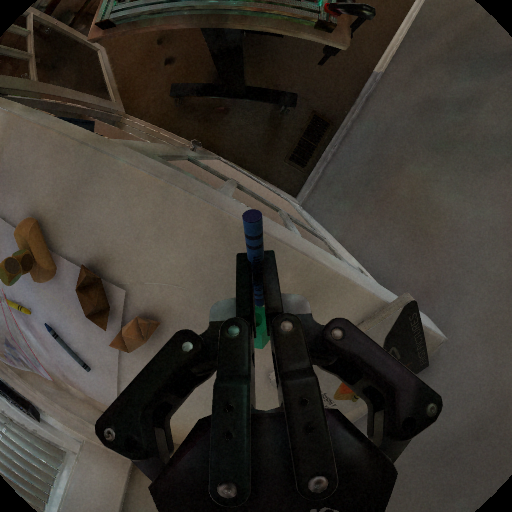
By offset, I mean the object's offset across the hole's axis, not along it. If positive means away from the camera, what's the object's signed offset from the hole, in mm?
+8 mm
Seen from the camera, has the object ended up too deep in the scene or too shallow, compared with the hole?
Too deep
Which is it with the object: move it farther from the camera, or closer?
Move it closer to the camera, 8 mm.
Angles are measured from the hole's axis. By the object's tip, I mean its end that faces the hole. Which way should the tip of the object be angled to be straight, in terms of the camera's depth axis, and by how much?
Away from the camera, 2°
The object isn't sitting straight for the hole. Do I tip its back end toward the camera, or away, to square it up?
Toward
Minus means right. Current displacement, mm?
-5 mm
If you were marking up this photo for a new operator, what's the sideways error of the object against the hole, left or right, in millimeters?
Right, 5 mm
